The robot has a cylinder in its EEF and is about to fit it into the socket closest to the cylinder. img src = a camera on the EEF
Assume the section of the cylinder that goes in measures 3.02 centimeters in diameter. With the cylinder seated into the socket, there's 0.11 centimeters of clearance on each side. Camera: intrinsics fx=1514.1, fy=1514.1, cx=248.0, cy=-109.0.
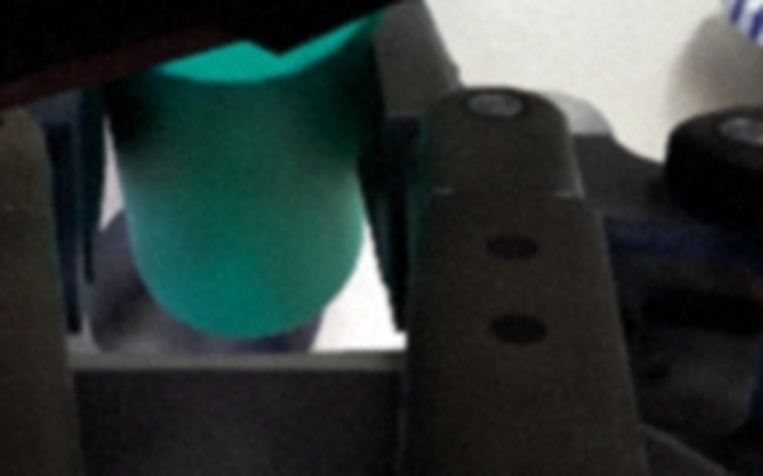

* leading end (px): x=247, y=227
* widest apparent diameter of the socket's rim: 242 px
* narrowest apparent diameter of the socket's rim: 228 px
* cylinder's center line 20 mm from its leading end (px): x=242, y=152
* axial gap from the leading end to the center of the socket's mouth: 14 mm
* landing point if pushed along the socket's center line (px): x=239, y=273
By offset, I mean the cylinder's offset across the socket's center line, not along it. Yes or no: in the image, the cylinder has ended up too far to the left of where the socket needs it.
No
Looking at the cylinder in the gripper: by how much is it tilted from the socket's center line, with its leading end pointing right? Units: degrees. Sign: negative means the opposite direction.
6
